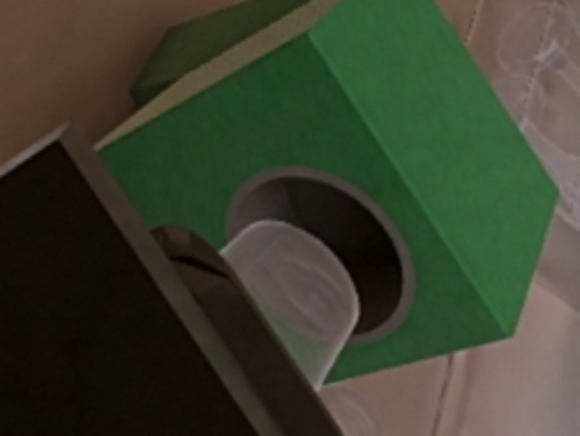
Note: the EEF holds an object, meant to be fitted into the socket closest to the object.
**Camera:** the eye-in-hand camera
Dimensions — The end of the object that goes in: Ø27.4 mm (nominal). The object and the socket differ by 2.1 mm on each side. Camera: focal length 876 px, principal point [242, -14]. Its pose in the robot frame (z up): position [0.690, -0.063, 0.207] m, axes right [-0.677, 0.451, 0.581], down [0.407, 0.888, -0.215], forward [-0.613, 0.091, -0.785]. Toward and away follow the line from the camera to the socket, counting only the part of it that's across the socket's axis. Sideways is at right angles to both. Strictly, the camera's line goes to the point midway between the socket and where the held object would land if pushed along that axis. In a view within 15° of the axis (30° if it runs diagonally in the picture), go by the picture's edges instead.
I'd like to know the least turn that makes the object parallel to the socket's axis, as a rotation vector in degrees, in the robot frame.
[1, -9, -2]
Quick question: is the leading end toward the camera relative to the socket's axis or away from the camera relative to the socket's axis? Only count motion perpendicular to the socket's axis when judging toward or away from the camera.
away
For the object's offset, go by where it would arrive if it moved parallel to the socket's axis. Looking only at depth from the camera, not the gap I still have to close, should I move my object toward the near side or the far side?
Toward the near side.
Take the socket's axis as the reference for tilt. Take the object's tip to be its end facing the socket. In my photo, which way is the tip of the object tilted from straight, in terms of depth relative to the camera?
Toward the camera
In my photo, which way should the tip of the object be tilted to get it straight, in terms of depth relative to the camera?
Away from the camera
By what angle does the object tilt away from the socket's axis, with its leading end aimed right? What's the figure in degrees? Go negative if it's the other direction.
3.4
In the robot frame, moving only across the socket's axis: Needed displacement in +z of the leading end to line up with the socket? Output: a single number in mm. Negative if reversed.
3.2
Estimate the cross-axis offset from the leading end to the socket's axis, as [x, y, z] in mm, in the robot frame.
[-1.1, -1.7, 3.2]
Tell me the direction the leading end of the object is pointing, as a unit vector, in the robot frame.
[-0.99, -0.04, -0.15]
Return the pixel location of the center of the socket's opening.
[315, 257]
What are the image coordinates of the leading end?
[298, 276]
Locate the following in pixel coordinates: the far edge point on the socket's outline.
[278, 310]
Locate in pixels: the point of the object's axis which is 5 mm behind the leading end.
[283, 295]
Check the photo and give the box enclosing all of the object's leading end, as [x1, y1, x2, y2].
[240, 217, 361, 334]
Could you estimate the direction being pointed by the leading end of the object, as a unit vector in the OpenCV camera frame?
[0.56, -0.40, 0.72]
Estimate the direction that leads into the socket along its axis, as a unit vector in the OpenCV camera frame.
[0.46, -0.32, 0.83]
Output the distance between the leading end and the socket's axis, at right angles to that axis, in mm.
3.8 mm
